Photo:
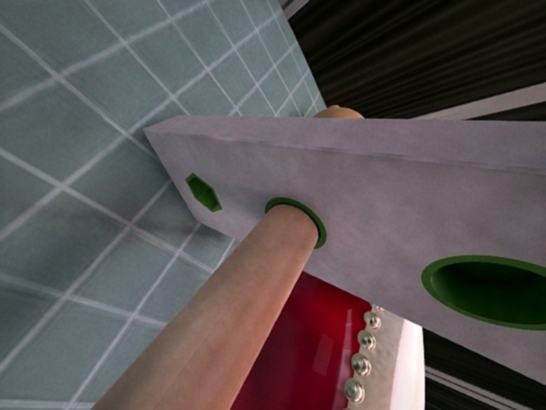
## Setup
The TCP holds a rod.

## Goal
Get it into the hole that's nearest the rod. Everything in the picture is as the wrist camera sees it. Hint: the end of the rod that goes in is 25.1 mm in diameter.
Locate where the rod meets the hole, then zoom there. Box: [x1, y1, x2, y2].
[120, 140, 390, 410]
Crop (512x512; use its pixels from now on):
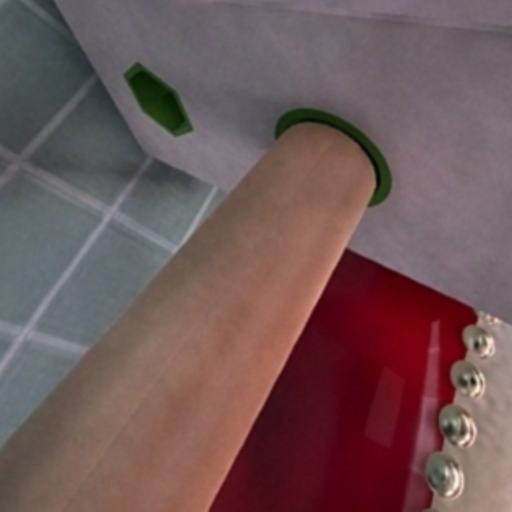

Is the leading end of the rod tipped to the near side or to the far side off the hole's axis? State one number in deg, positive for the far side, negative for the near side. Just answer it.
1

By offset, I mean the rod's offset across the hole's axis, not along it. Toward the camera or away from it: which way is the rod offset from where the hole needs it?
Toward

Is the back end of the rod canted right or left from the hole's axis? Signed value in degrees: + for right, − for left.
0
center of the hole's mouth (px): x=328, y=161
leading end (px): x=330, y=158
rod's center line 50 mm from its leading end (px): x=181, y=372
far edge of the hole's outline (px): x=312, y=184
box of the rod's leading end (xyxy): [288, 118, 377, 193]
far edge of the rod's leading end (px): x=315, y=179
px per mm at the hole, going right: 4.1
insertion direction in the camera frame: [0.54, -0.61, 0.58]
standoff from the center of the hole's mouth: 0.2 cm
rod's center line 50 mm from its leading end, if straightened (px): x=178, y=370
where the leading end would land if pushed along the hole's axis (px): x=333, y=154
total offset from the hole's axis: 0.4 cm
